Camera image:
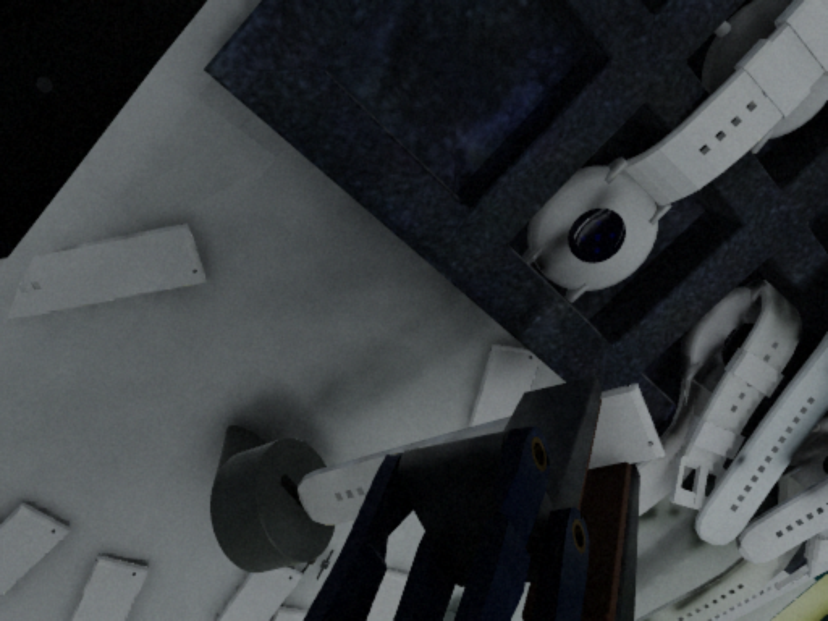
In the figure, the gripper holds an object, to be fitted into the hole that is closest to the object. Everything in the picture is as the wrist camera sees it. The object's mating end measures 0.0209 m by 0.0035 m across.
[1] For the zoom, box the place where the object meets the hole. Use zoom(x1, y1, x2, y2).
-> zoom(210, 420, 380, 590)
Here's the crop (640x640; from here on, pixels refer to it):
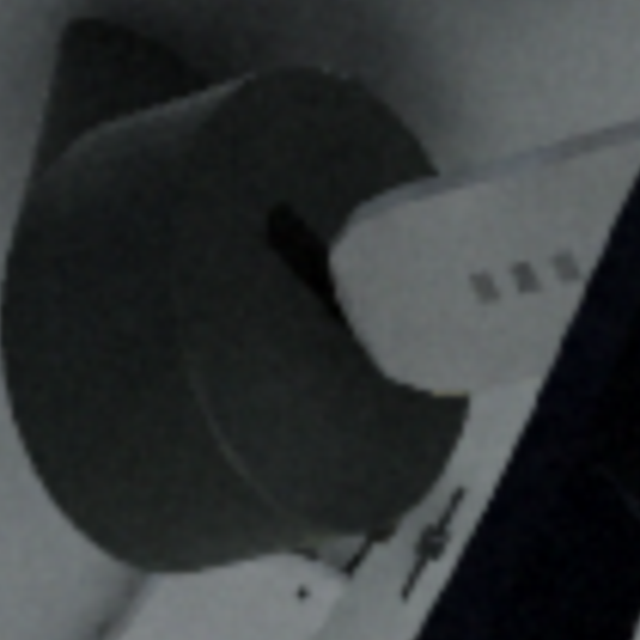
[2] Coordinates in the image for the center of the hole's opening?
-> (338, 290)
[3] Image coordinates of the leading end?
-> (349, 312)
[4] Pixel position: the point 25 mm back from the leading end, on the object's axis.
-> (568, 259)
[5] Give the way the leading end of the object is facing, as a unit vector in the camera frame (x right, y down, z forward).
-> [-0.85, 0.32, 0.42]
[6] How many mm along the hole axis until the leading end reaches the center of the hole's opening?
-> 5 mm
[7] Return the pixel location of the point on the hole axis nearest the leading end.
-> (375, 279)
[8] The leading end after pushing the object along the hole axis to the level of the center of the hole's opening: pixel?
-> (311, 322)
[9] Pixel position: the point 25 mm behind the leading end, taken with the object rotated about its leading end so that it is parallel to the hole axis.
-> (567, 251)
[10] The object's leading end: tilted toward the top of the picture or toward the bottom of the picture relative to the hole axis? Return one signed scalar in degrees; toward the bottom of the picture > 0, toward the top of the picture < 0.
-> -1.6
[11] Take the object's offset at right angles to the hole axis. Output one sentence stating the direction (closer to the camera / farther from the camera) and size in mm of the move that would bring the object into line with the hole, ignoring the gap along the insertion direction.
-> Move it 5 mm farther from the camera.
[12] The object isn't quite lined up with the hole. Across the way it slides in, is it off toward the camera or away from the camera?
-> toward
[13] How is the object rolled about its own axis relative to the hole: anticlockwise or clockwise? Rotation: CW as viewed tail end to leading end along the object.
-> clockwise
